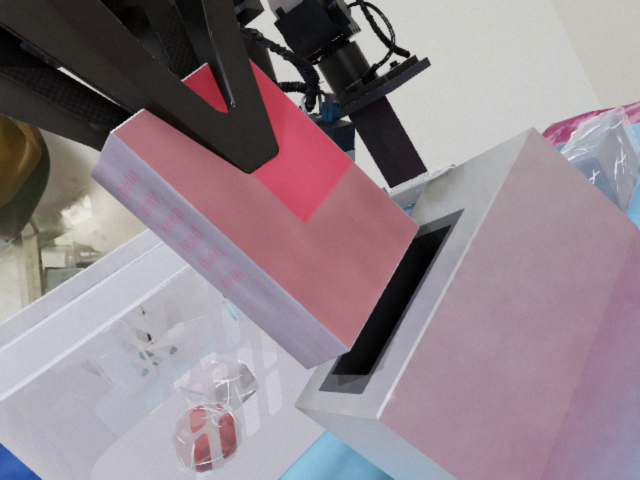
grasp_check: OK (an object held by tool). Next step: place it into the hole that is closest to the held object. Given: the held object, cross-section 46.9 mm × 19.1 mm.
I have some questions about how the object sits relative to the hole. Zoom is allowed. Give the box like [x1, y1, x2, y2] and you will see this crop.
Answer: [200, 90, 590, 480]
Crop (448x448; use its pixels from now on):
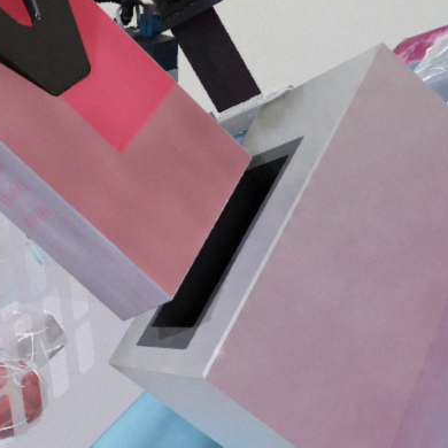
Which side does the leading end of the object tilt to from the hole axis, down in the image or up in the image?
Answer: Down
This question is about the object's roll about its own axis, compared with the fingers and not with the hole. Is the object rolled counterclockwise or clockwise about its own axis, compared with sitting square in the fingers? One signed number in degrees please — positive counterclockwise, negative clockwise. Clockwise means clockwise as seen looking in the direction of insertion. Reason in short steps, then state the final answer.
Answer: Across its leading end, its midline runs from (146, 312) to (228, 172)
Square in the fingers, that would run from (146, 312) to (229, 172)
So it's rolled about 0°
Answer: 0
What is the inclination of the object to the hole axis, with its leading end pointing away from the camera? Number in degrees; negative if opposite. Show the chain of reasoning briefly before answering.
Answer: If it were straight, the object would be seen about 71° from end-on
It's seen about 74° from end-on
Its back end leans 74 - 71 = 3° farther from the camera, so its leading end points closer to the camera
Answer: -3
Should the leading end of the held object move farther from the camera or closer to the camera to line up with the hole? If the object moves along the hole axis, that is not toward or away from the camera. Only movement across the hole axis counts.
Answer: Farther
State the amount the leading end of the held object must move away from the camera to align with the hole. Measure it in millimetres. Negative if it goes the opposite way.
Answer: 7.4
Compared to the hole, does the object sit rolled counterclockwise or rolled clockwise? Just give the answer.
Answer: Counterclockwise
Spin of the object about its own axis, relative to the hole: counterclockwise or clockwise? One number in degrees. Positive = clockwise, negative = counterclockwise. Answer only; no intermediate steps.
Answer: -15
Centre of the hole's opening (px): (220, 240)
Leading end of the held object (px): (191, 235)
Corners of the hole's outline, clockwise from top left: (241, 172), (289, 153), (193, 327), (150, 326)
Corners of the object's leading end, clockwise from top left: (205, 186), (253, 156), (172, 301), (122, 322)
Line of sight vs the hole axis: 69°
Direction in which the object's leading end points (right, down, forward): [0.72, 0.68, 0.15]
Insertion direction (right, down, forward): [0.76, 0.62, 0.20]
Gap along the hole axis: 9.0 mm
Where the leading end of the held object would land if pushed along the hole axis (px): (220, 258)
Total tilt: 5°
